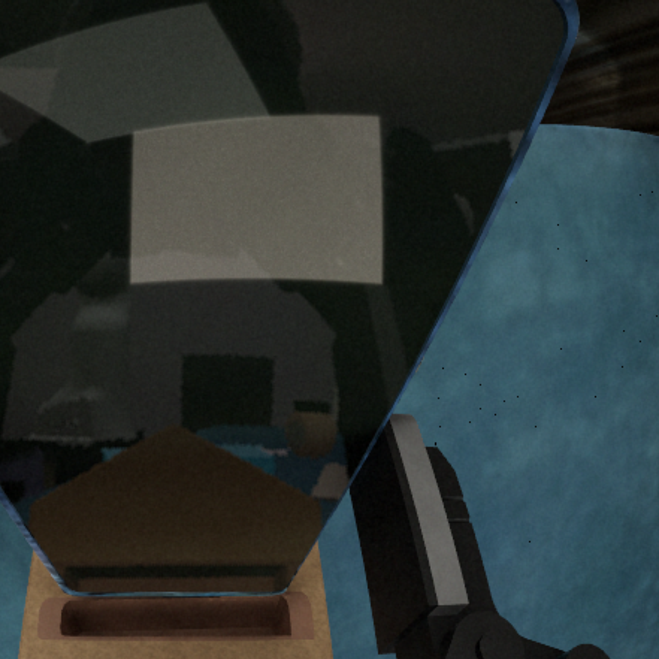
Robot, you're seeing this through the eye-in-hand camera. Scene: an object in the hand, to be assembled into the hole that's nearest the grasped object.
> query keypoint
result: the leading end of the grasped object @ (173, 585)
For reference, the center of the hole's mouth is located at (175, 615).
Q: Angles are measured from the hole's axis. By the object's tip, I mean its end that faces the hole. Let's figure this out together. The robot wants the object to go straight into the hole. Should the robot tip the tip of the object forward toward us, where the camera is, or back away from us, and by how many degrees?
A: Forward toward us, 9 degrees.
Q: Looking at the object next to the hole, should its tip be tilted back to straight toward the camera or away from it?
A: Its tip should be tilted back toward the camera.
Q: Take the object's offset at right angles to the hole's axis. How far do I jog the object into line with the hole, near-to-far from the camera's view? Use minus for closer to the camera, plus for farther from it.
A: -8.1 mm
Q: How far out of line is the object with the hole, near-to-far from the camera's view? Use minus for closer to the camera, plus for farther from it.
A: +8.1 mm
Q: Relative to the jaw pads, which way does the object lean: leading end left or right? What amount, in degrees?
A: Left, 1°
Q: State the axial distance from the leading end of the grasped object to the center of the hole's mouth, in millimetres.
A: 6.2 mm
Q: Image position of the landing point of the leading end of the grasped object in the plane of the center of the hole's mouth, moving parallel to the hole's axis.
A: (173, 593)
